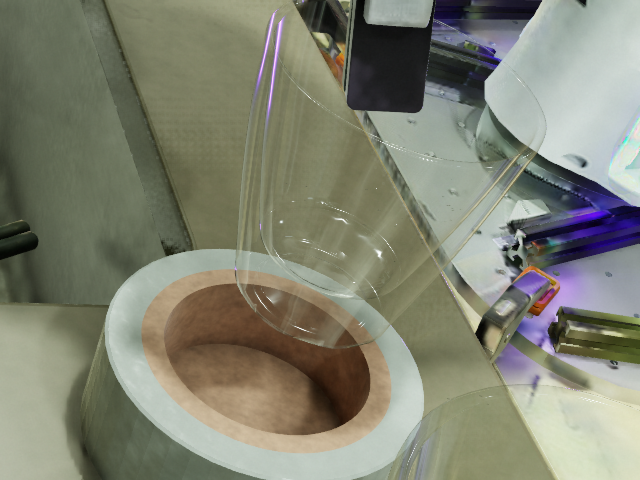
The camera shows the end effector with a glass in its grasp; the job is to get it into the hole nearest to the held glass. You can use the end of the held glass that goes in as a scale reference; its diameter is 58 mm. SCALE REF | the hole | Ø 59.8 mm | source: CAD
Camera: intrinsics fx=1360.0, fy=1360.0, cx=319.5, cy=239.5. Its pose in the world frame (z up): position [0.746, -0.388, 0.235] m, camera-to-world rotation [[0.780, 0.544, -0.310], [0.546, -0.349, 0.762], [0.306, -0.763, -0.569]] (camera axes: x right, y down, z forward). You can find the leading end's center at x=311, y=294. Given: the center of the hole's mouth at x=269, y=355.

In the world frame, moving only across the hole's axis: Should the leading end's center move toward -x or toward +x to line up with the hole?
+x

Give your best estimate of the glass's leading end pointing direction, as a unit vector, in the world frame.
[-0.03, -0.02, -1.00]

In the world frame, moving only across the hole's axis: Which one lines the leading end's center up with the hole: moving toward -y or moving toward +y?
-y

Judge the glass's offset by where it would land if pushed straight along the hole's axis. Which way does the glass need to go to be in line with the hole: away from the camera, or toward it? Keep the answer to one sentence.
It needs to go toward the camera.

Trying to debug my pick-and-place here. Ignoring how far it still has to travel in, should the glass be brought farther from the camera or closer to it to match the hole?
Closer

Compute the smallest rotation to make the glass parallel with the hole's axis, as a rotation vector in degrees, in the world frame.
[1, -2, 0]

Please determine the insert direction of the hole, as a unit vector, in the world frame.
[0.00, 0.00, -1.00]

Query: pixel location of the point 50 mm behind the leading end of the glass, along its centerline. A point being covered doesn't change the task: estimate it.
x=375, y=155

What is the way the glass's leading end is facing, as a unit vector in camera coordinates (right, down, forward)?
[-0.34, 0.75, 0.56]

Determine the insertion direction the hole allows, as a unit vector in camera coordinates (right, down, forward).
[-0.31, 0.76, 0.57]

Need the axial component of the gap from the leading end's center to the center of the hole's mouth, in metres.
0.0115 m

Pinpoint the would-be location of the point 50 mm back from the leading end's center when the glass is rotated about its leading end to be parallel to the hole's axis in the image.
x=368, y=153

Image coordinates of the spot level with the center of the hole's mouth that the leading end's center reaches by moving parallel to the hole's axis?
x=299, y=323
